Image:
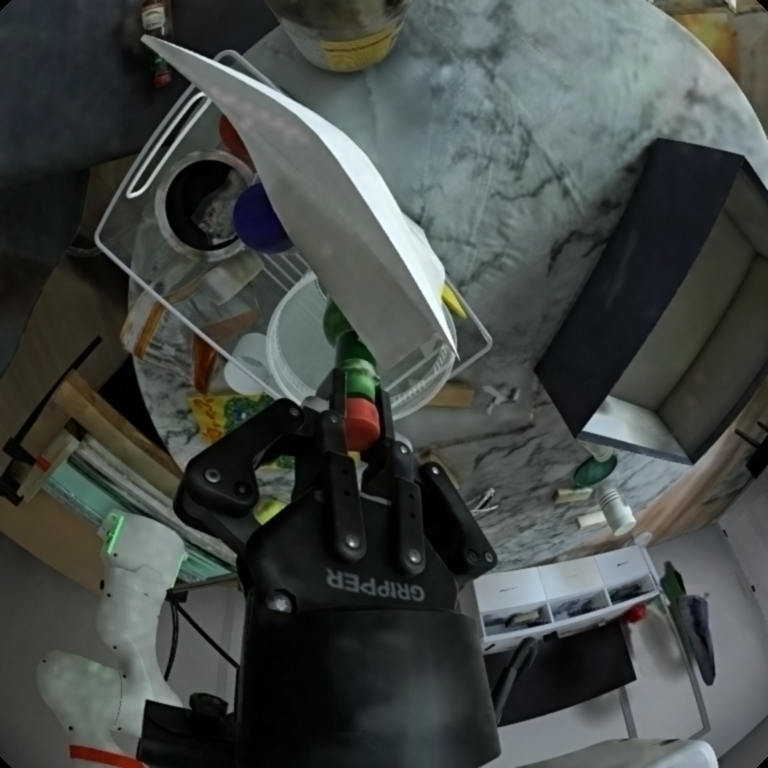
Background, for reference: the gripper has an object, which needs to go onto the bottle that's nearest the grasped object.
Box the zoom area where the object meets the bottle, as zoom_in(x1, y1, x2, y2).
zoom_in(300, 370, 400, 470)
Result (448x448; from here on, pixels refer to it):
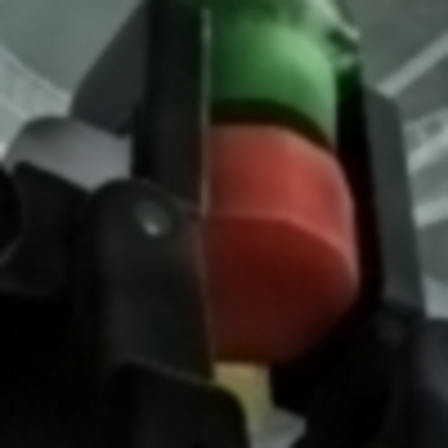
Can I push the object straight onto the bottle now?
No. Shift the object 0.0016 m toward the viewer. Then push it straight on.
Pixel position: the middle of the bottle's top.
(246, 167)
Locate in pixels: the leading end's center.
(244, 202)
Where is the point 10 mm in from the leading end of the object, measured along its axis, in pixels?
(245, 265)
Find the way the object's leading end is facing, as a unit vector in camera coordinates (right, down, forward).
[-0.07, -0.61, 0.79]
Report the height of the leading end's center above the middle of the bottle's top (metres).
0.0041
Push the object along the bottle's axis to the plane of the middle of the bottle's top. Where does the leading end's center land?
(244, 178)
